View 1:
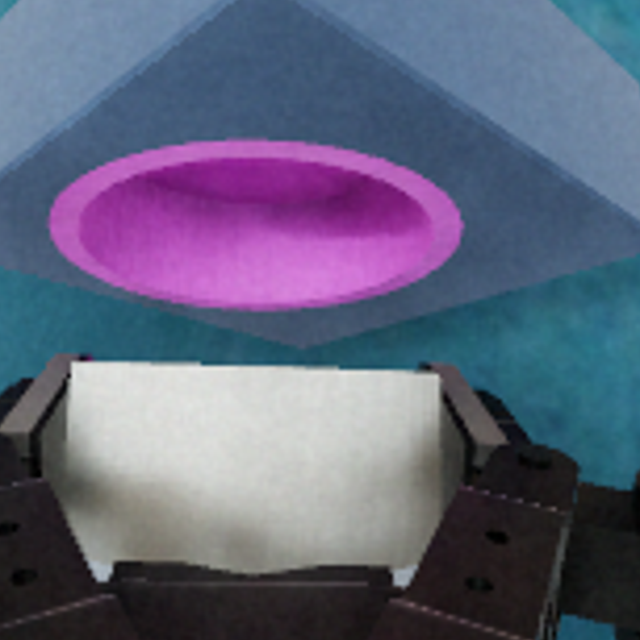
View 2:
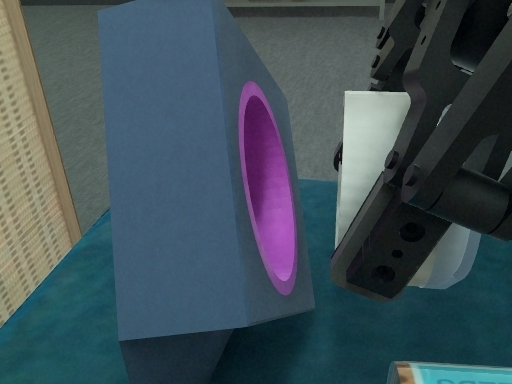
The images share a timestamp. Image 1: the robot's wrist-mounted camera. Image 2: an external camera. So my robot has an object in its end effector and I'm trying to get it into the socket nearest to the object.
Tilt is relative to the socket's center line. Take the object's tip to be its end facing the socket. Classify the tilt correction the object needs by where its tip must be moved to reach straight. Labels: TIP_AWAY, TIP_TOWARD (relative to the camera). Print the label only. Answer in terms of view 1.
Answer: TIP_AWAY

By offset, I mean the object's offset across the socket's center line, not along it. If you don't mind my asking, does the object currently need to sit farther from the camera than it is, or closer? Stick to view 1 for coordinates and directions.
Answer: closer
